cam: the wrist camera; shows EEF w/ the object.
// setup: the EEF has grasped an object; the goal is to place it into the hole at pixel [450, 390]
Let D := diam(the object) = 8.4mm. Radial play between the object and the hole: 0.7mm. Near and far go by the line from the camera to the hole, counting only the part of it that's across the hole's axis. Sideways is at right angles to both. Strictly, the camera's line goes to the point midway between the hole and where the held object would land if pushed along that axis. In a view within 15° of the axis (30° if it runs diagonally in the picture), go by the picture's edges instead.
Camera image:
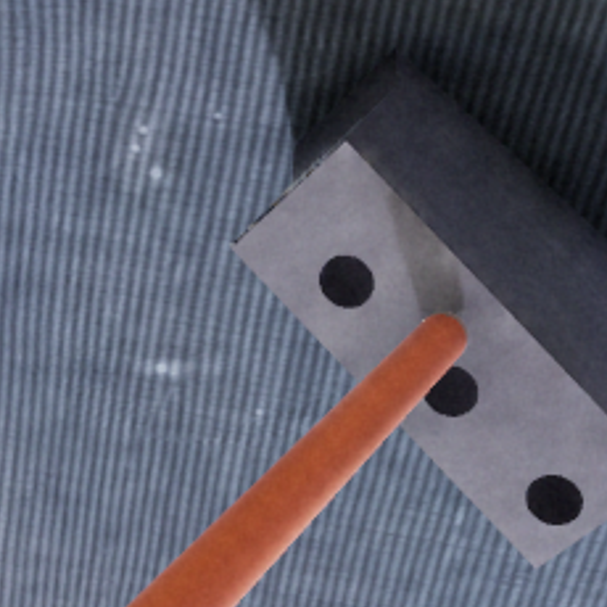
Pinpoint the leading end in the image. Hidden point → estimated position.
(445, 334)
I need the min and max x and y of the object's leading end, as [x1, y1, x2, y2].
[421, 310, 469, 357]
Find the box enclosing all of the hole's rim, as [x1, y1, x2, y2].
[422, 364, 478, 416]
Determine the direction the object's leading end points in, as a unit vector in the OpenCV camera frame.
[0.43, -0.25, 0.87]
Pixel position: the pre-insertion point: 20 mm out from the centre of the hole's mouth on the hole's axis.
(427, 439)
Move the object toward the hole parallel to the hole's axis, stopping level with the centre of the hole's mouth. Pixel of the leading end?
(449, 327)
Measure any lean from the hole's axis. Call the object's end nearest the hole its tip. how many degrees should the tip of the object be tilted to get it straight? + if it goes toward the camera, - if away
+2°
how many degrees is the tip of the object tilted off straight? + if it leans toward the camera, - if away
-2°
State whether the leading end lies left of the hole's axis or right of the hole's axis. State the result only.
Left
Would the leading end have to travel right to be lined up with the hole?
Yes
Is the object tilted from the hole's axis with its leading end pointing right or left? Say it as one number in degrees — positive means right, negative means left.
6
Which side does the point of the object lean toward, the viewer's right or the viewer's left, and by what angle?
The viewer's right, 6°
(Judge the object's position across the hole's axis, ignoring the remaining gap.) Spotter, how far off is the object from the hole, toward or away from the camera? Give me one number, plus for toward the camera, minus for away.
+10.7 mm
